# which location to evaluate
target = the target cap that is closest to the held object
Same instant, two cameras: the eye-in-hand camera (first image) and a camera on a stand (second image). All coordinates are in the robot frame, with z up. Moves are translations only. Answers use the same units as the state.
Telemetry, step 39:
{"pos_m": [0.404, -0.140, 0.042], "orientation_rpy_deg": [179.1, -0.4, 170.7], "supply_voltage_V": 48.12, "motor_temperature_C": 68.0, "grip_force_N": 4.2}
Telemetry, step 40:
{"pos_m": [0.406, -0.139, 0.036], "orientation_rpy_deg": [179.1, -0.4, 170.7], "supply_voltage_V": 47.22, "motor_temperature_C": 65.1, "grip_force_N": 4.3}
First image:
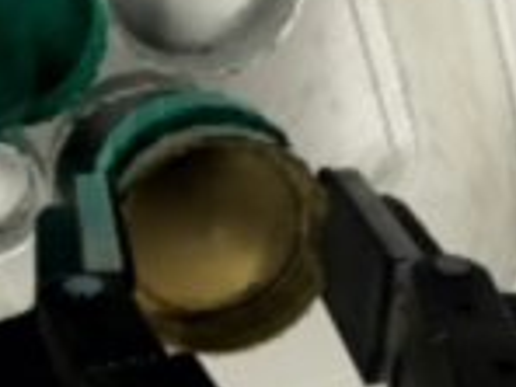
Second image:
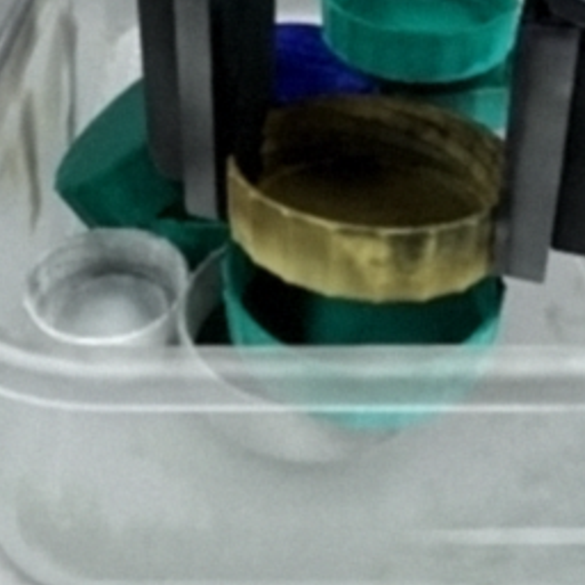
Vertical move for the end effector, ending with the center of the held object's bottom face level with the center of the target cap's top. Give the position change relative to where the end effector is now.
[0.000, 0.000, -0.008]
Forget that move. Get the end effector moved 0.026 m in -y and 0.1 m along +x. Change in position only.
[0.100, -0.026, 0.000]
